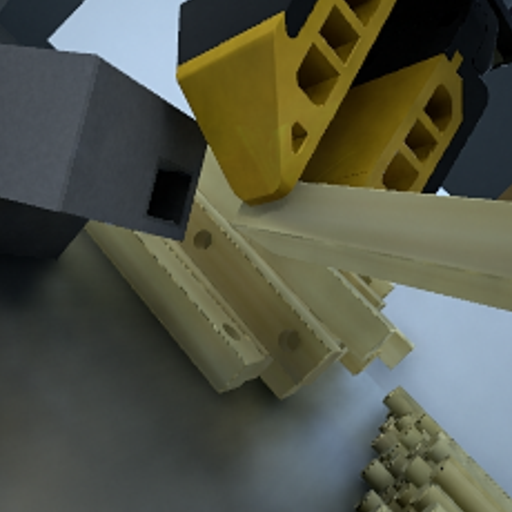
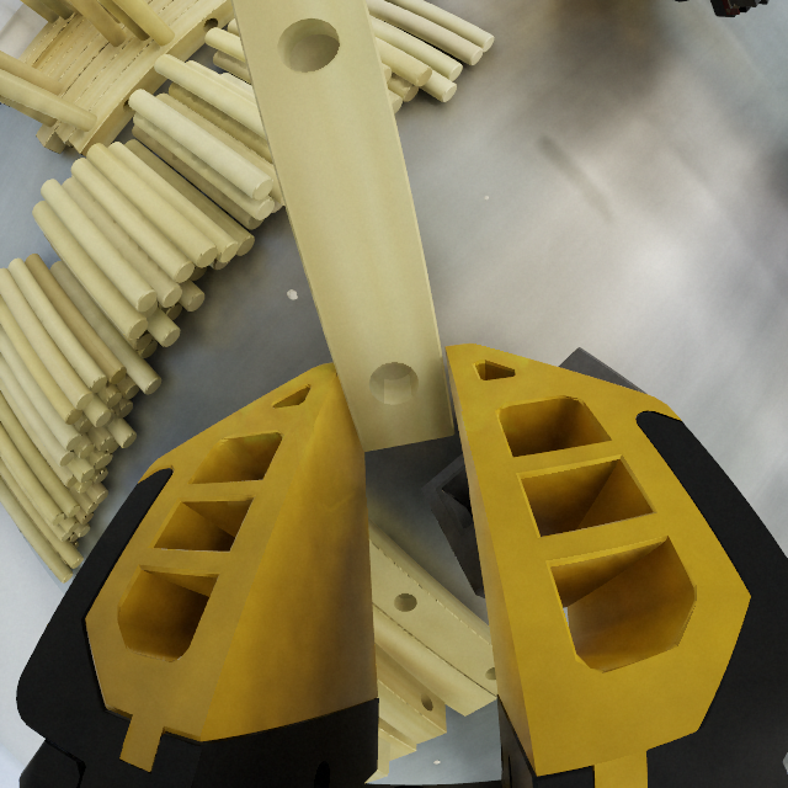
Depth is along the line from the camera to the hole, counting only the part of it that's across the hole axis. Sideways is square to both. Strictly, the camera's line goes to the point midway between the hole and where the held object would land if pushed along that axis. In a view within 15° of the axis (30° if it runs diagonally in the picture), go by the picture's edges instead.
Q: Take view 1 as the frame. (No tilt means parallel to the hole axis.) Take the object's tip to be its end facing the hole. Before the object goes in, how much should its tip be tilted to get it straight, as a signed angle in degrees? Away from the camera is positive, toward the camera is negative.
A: -28°
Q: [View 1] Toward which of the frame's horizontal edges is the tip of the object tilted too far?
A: Toward the bottom edge
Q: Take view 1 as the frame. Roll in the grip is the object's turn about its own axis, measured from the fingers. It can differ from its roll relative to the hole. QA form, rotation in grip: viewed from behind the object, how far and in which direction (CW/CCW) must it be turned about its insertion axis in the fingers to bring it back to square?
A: 4° CW
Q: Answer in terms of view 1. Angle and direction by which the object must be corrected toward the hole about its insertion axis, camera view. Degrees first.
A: 15° counterclockwise
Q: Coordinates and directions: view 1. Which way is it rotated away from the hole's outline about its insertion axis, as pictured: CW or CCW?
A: CW
